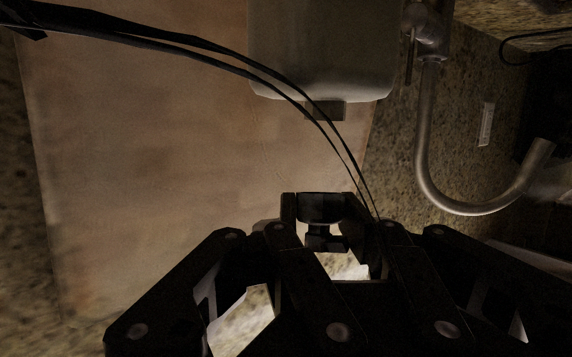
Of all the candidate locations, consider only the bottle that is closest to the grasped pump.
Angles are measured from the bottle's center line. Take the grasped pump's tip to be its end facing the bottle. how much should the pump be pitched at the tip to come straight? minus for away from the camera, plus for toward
+11°
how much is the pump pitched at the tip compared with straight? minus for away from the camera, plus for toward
-11°
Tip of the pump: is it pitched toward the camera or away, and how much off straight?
Away, 11°
